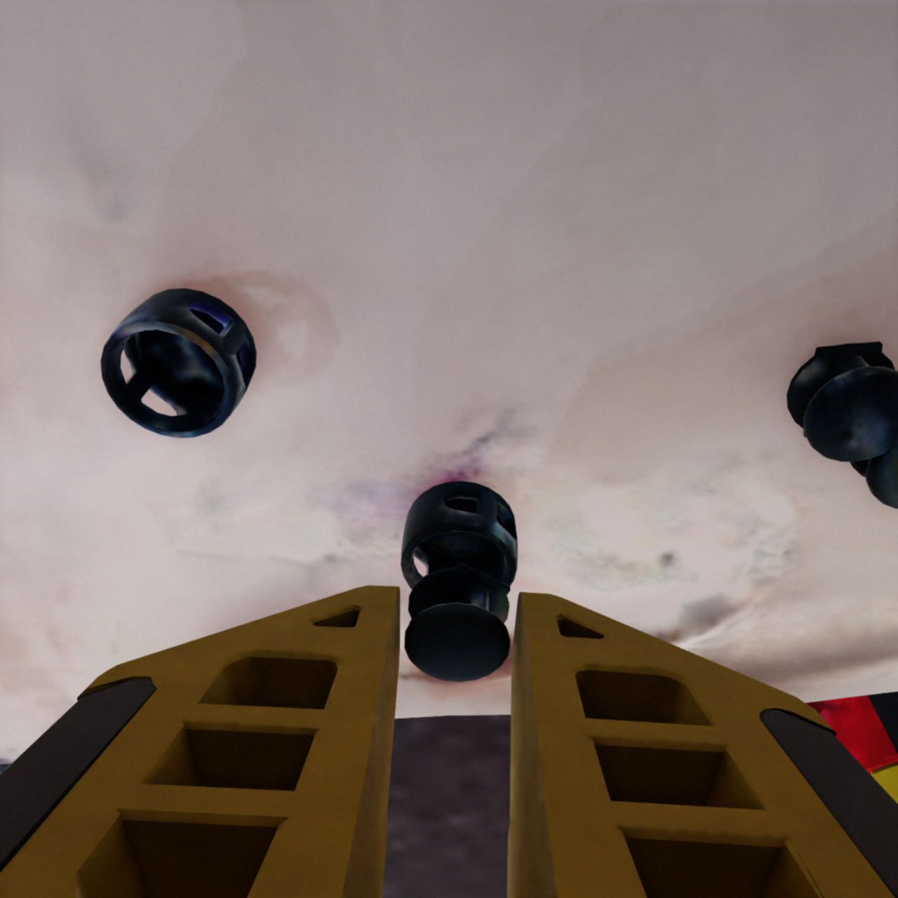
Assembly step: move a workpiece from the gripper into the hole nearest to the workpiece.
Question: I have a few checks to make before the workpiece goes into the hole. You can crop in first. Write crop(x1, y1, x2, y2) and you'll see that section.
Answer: crop(370, 490, 570, 690)
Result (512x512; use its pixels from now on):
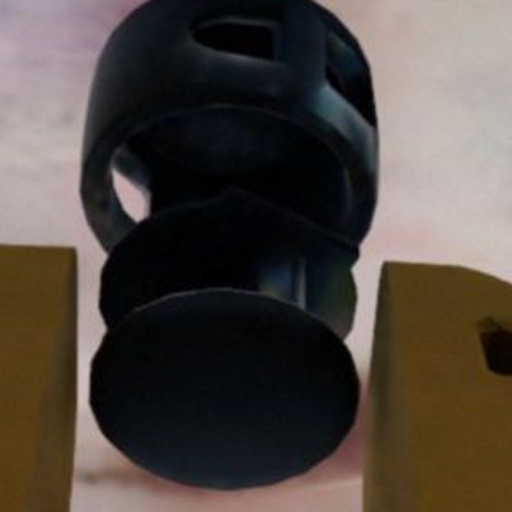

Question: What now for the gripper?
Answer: It's lined up and straight, so guide it straight in.

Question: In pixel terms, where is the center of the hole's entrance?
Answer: (227, 204)

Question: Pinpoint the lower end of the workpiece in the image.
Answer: (227, 289)

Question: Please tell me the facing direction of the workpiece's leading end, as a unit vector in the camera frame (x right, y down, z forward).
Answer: [0.04, -0.57, 0.82]

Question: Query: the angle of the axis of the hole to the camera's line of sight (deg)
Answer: 43 degrees

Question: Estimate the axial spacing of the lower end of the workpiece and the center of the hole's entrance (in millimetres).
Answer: 6.4 mm

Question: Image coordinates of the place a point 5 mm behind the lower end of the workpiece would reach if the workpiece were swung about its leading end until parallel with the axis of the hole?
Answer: (224, 363)

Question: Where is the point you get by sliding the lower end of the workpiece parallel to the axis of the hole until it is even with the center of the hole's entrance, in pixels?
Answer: (232, 204)
